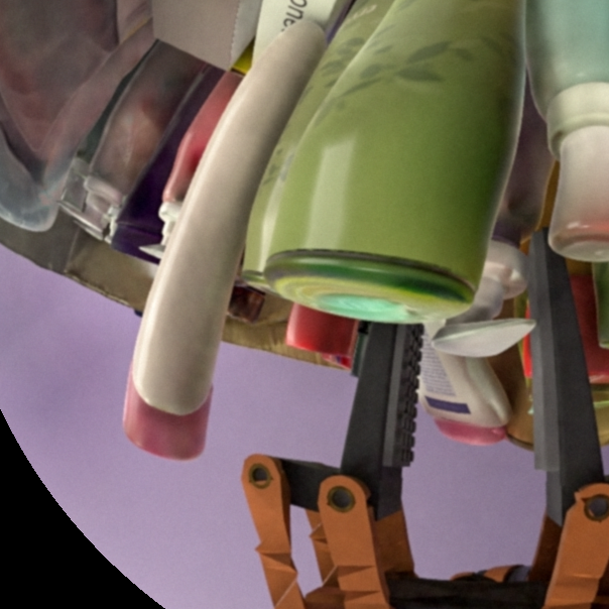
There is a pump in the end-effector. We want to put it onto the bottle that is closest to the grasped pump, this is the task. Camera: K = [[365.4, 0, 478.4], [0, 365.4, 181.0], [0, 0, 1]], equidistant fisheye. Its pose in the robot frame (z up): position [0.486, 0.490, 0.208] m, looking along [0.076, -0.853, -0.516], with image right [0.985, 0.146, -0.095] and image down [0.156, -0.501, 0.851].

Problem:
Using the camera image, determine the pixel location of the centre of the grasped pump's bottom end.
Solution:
x=480, y=261

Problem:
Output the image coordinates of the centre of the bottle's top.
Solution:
x=481, y=248

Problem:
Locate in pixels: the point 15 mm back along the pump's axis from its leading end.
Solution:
x=475, y=306

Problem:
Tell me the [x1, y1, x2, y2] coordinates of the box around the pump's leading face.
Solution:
[430, 235, 530, 282]

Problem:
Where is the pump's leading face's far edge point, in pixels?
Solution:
x=478, y=281

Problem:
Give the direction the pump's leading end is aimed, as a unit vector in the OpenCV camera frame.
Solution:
[0.09, -0.77, 0.64]

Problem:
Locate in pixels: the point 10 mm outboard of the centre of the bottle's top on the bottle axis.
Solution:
x=478, y=277

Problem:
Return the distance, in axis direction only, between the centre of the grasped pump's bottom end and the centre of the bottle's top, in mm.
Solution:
6.6

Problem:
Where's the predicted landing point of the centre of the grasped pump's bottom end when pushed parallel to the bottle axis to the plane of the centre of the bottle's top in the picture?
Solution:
x=482, y=241

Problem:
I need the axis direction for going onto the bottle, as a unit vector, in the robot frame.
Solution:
[0.00, 0.00, -1.00]

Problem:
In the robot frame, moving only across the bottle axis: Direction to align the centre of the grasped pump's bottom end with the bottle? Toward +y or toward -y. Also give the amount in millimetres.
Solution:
5.9 mm -y

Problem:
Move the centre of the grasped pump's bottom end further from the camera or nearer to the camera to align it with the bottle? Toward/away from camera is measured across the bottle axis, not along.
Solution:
further

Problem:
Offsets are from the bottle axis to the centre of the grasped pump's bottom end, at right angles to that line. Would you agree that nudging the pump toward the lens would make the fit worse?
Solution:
Yes

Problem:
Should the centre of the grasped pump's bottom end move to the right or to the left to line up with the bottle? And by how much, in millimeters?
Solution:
0.2 mm left

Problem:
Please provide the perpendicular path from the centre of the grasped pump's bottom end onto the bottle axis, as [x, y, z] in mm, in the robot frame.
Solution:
[0.5, -5.9, 0.0]

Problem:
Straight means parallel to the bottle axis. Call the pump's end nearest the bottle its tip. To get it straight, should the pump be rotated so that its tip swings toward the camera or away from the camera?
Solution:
Toward the camera
